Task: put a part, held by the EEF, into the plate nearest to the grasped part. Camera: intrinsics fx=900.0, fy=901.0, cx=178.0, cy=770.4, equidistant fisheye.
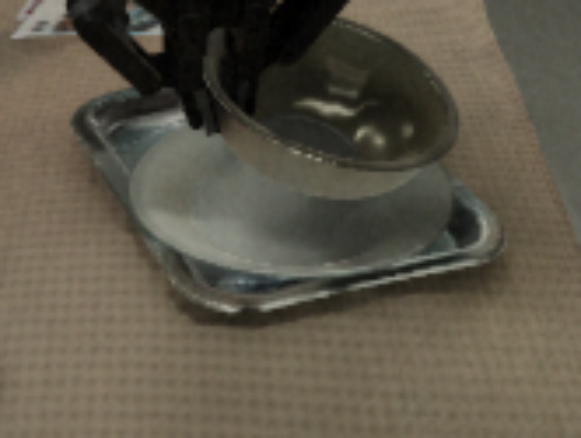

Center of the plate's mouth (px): (292, 179)
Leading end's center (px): (306, 149)
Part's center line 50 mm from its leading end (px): (332, 85)
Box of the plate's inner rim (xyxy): [139, 109, 444, 270]
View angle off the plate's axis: 56°
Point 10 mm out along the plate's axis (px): (293, 166)
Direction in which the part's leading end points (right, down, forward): [-0.15, 0.14, 0.98]
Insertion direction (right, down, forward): [0.07, 0.32, 0.94]
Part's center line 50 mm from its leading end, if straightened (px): (309, 74)
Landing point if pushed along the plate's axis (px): (305, 185)
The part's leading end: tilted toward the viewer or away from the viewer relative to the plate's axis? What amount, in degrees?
Away, 9°
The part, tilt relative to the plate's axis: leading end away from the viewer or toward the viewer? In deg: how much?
Away, 9°
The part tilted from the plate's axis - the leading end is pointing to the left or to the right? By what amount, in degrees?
Left, 13°
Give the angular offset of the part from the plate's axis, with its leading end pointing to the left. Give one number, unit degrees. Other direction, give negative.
13
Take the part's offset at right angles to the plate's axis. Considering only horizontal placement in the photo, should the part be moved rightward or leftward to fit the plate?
It should be moved leftward.
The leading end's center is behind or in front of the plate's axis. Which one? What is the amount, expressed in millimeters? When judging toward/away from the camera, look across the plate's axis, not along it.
Unclear from this view: somewhere between 13.0 mm in front and 3.0 mm behind. A closer look or another angle would help.
